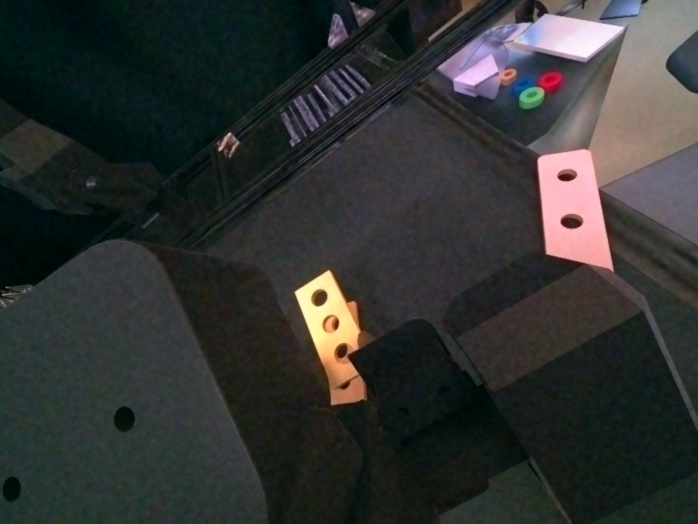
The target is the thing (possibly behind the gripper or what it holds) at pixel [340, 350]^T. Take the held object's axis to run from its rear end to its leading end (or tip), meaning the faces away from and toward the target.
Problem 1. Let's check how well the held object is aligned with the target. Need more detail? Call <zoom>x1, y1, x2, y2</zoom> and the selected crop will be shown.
<zoom>220, 230, 470, 480</zoom>
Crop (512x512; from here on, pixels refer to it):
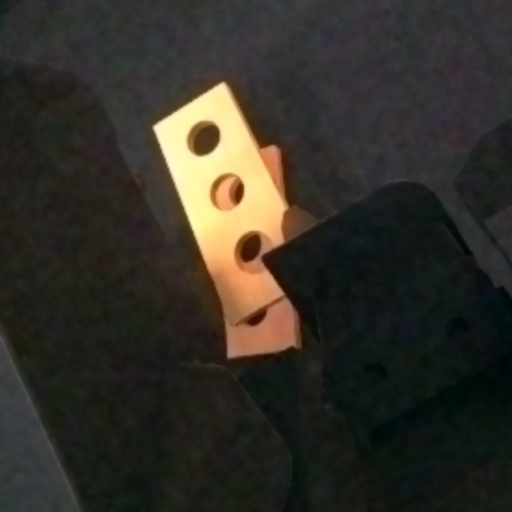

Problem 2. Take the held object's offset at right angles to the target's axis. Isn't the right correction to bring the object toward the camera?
No

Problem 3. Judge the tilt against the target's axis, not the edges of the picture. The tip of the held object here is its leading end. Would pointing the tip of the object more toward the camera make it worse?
No

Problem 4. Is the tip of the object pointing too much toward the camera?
No

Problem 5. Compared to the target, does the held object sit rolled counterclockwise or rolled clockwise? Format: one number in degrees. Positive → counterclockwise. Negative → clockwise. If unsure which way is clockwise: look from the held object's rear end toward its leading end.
19

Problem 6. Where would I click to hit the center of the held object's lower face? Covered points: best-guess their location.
x=232, y=195

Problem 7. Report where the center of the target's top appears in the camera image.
x=247, y=245

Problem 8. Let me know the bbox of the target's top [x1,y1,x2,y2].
[207, 143, 297, 361]

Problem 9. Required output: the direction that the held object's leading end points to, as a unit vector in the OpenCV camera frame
[0.35, 0.41, 0.84]

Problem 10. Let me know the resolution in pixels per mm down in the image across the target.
2.9

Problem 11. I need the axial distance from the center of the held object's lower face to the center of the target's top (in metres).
0.0304

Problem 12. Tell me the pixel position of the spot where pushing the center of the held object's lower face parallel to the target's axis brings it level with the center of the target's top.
x=273, y=217
